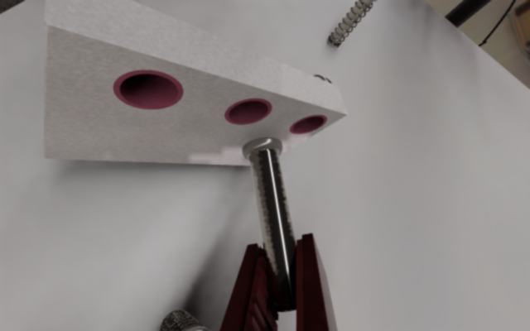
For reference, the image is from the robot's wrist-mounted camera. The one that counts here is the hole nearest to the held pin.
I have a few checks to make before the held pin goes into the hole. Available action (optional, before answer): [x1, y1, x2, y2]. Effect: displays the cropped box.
[120, 30, 390, 300]
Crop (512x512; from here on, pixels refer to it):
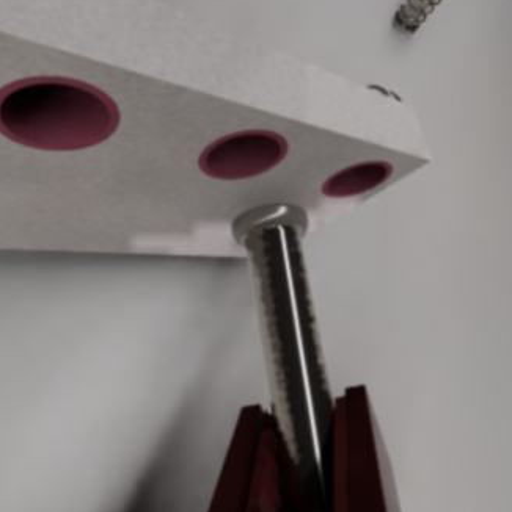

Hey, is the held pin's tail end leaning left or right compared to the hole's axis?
Left

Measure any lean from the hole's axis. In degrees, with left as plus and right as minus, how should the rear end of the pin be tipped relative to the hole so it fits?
-3°

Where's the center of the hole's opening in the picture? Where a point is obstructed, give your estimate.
(243, 156)

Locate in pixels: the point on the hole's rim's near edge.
(238, 136)

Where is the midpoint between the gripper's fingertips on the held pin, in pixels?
(317, 440)

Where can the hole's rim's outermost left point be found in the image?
(206, 165)

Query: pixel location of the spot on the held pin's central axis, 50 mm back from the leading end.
(313, 466)

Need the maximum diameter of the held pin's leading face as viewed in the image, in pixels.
77 px

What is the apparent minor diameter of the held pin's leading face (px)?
29 px

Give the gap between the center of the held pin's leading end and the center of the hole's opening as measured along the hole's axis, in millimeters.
16.2 mm

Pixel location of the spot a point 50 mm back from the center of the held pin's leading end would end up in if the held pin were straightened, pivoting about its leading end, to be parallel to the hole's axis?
(328, 463)

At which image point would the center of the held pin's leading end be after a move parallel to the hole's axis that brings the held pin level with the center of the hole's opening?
(252, 154)

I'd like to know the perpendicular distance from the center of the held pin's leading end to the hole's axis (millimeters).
2.1 mm
